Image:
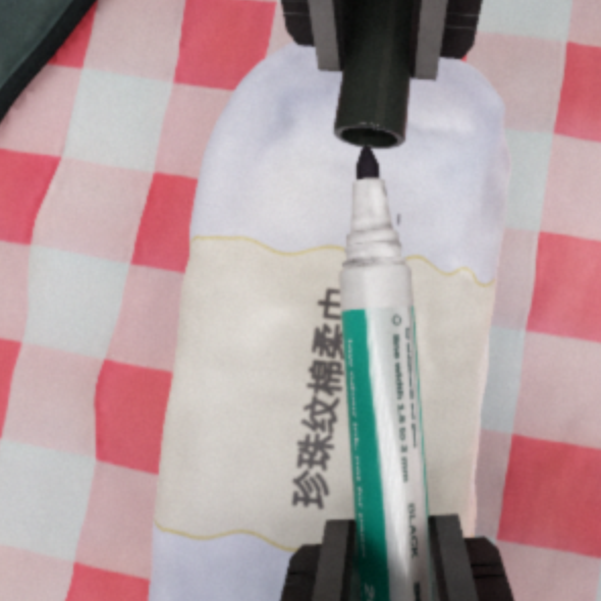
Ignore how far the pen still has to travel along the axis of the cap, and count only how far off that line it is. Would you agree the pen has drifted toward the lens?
Yes

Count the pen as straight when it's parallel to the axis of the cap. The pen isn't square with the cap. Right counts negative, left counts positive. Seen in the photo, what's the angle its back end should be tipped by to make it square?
11°

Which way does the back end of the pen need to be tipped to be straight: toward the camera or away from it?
The back end needs to be tipped toward the camera.

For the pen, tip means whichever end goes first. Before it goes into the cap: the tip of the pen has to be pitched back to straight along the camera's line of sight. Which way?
Away from the lens

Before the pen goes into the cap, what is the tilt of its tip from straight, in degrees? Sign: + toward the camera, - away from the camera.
+3°
